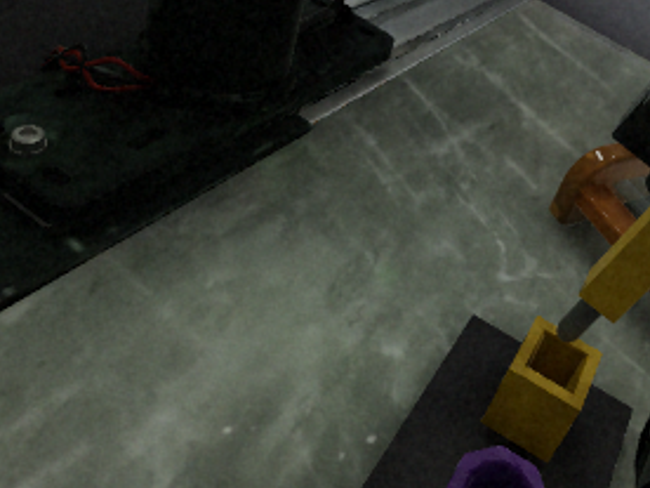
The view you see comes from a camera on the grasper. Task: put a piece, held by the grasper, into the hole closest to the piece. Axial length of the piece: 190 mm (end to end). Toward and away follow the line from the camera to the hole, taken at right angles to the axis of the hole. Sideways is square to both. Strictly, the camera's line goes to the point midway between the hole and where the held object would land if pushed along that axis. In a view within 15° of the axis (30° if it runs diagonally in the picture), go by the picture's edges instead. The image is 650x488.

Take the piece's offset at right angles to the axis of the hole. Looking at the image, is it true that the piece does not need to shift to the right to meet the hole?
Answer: No
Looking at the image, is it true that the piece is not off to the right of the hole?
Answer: Yes
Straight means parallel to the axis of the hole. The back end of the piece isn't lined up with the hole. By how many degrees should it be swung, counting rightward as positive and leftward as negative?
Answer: -11°
